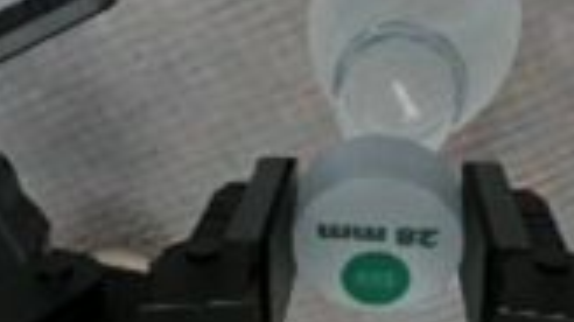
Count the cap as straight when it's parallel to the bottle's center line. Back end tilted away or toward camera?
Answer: away

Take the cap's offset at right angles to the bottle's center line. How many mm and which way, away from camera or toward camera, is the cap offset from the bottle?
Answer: 4.8 mm away from the camera.

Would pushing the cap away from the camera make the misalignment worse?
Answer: Yes

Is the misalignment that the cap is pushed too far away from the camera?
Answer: Yes

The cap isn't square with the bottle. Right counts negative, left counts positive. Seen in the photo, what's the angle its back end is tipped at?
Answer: -6°

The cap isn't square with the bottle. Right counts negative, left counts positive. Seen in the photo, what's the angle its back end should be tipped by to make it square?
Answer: 6°

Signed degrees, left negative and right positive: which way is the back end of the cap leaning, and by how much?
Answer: +6°
